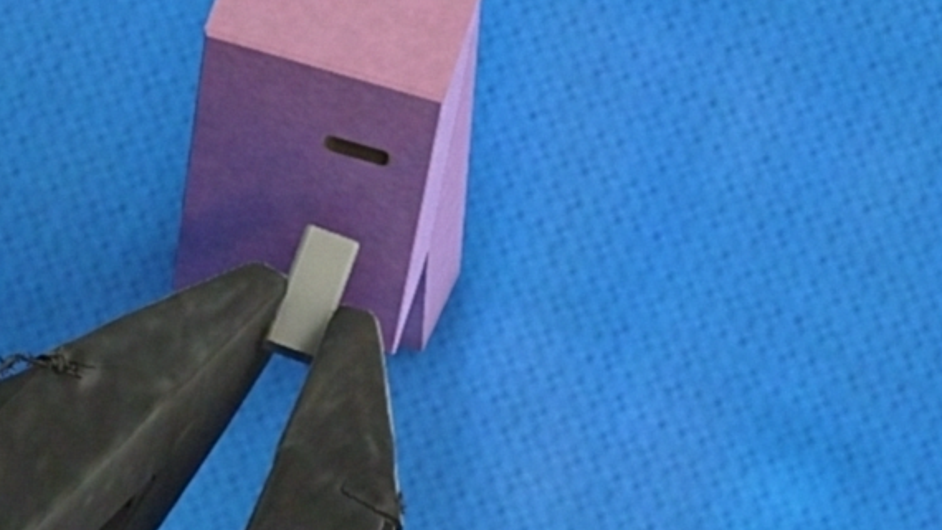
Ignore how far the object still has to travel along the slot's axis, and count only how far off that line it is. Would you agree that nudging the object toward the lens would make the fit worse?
No
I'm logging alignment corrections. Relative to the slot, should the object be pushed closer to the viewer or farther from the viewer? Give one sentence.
It should be pushed closer to the viewer.
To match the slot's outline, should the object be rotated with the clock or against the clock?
against
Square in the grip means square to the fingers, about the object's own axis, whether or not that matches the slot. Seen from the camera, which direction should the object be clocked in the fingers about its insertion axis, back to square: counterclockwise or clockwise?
counterclockwise
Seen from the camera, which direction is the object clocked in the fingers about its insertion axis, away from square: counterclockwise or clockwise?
clockwise
